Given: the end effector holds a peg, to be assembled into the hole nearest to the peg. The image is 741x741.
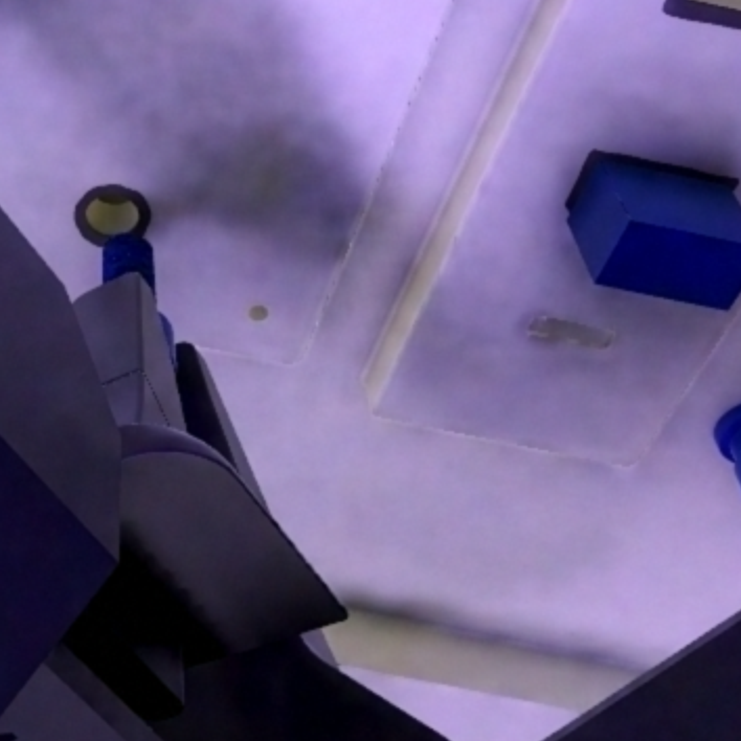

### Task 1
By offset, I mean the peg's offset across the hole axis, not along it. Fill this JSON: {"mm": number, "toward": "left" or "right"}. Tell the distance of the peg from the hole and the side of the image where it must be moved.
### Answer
{"mm": 2.9, "toward": "left"}
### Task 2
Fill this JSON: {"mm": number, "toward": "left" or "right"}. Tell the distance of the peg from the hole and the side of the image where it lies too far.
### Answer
{"mm": 2.9, "toward": "right"}
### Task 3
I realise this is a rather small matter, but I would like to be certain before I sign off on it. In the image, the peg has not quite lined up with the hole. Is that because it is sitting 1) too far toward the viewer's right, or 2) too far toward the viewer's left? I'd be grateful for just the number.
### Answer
1
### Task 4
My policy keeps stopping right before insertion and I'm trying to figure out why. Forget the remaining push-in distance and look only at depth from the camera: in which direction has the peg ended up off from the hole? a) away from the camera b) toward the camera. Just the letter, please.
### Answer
a
